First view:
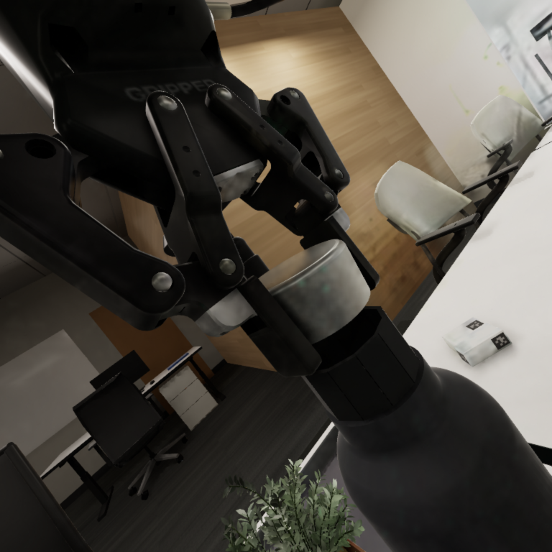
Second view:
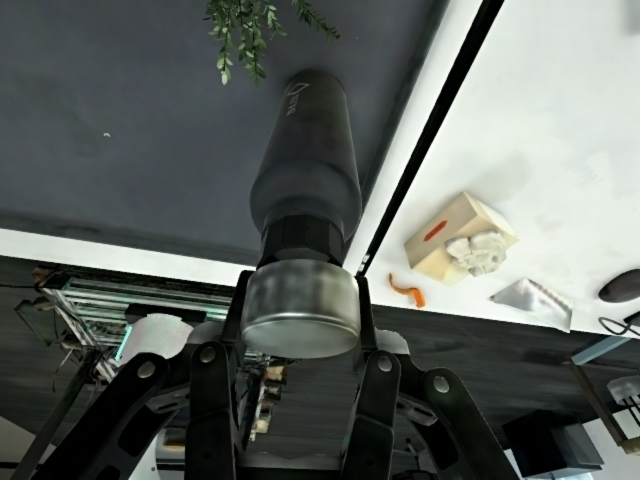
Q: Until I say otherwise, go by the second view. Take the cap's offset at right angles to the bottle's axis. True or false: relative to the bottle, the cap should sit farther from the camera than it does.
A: True

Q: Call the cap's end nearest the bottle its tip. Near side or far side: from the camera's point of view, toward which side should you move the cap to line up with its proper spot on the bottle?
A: Far side

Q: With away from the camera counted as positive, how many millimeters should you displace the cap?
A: 5.3 mm

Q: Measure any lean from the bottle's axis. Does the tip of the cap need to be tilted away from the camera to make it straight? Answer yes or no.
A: yes

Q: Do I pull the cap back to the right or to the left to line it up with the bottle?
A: left
